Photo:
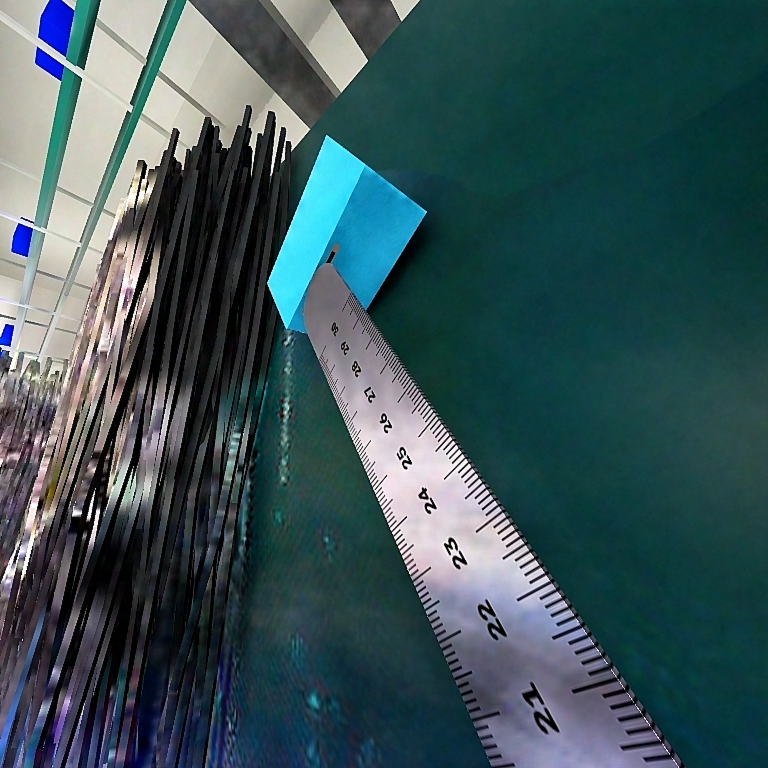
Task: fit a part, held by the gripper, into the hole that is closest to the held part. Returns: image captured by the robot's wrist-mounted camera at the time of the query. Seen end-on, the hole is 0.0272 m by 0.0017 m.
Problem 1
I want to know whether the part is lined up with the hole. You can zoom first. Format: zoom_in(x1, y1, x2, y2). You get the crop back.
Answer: zoom_in(120, 190, 480, 550)
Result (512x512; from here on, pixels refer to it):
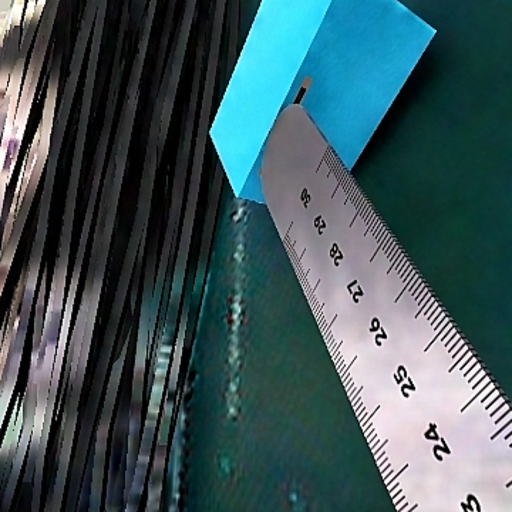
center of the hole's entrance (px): x=283, y=129
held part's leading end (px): x=271, y=133
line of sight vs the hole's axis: 34°
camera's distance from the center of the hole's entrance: 13.6 cm
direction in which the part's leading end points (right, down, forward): [-0.40, -0.67, 0.62]
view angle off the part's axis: 29°
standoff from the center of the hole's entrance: 8.1 mm
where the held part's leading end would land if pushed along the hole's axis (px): x=262, y=118
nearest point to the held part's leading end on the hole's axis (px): x=292, y=144
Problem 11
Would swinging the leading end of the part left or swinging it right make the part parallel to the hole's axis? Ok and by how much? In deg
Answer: 1° left
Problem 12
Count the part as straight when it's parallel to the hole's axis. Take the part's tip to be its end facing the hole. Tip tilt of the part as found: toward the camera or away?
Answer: As found, the tip is tilted 5° away from the camera.
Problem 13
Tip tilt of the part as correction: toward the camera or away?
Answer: As correction, the tip should be tilted 5° toward the camera.
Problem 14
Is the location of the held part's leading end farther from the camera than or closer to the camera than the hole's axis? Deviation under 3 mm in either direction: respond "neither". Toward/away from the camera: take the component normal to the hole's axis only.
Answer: closer
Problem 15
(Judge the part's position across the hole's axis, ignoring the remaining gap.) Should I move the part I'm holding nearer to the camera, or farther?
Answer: I should move it farther.
